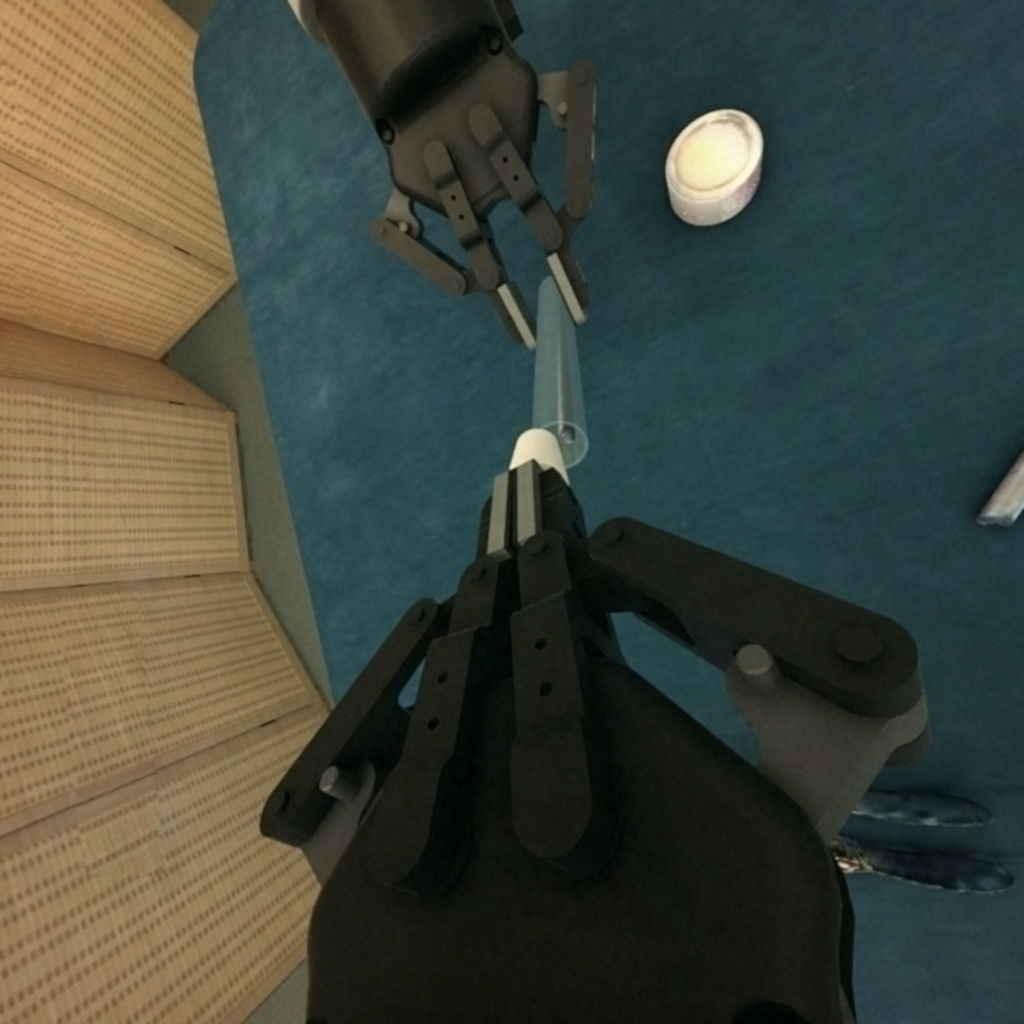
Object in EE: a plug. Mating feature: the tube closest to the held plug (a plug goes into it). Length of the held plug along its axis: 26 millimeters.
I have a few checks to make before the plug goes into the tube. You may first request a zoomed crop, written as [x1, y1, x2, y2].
[440, 390, 620, 570]
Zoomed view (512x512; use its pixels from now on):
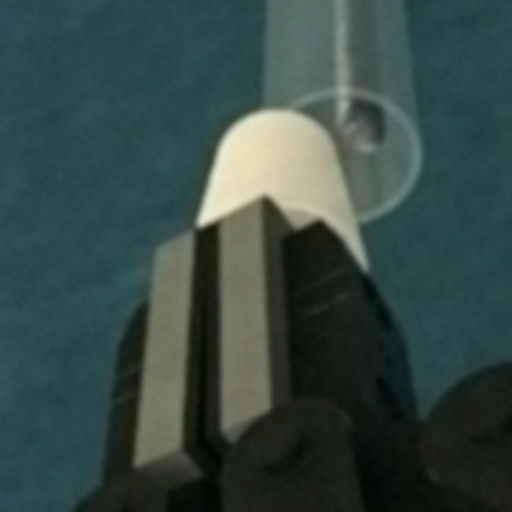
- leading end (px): (276, 159)
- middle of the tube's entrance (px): (340, 161)
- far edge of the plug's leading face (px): (278, 208)
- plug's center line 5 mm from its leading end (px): (276, 180)
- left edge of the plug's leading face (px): (217, 160)
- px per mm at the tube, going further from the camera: 6.5
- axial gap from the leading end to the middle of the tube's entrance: 0.17 cm
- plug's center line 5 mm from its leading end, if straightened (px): (276, 180)
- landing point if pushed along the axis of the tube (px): (277, 152)
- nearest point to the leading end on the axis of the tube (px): (341, 168)
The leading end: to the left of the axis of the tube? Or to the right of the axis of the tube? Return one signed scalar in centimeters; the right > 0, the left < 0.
-0.83
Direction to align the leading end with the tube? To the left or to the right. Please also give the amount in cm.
right, 0.83 cm
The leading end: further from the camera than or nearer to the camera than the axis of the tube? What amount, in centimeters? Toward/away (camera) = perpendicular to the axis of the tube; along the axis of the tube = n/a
nearer, 0.15 cm
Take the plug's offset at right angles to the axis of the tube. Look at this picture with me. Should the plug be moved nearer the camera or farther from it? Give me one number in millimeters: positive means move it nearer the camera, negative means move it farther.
-1.5 mm
